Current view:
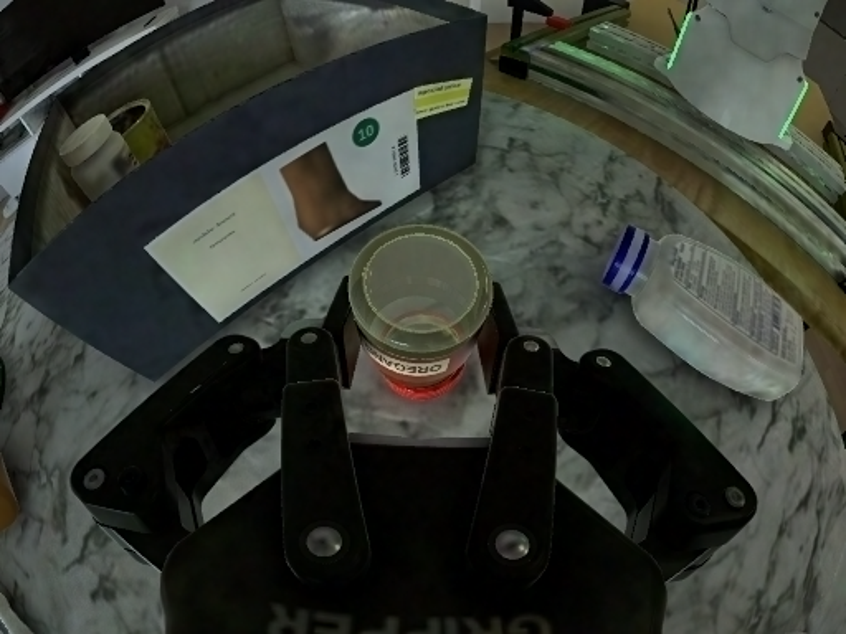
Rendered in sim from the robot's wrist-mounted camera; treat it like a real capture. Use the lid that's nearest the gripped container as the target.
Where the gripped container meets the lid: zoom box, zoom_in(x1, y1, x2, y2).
zoom_in(260, 220, 540, 500)
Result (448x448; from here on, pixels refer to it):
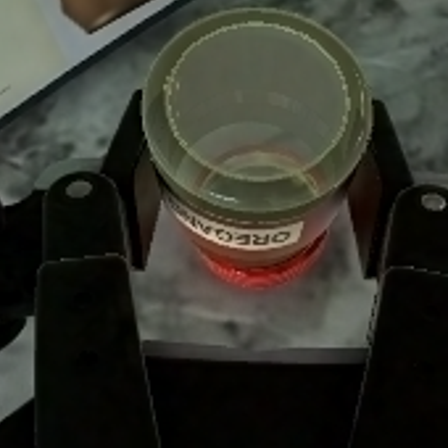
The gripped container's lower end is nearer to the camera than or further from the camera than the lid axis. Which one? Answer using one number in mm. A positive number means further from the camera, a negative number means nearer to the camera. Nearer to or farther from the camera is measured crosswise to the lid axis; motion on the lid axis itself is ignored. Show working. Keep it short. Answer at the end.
Leading end at (251,191), lid at (258,206)
Gap along the axis ≈ 28.0 mm
Pushed straight in, it lands at (256,230)
Its miss has a component of 23.5 px nearer to the camera
Scale that way ≈ 3.08 px/mm
Offset = 23.5 / 3.08 = 7.6 mm
=> -7.6
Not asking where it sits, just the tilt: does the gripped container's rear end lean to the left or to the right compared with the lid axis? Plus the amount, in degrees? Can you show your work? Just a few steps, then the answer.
Leading end at (251,191)
30 mm back along its center line: (254,139)
If it were straight, that would be at (243,132)
The difference has a component of 9.7 px to the right
At about 4.71 px/mm, that's 9.7 / 4.71 = 2.1 mm
Its rear end leans asin(2.1 / 30) = 4° that way, so its leading end points to the left
=> right, 4°
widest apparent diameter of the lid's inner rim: 133 px
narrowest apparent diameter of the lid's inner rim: 120 px
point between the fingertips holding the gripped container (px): (254,127)
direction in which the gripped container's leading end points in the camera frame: [-0.04, 0.42, 0.91]
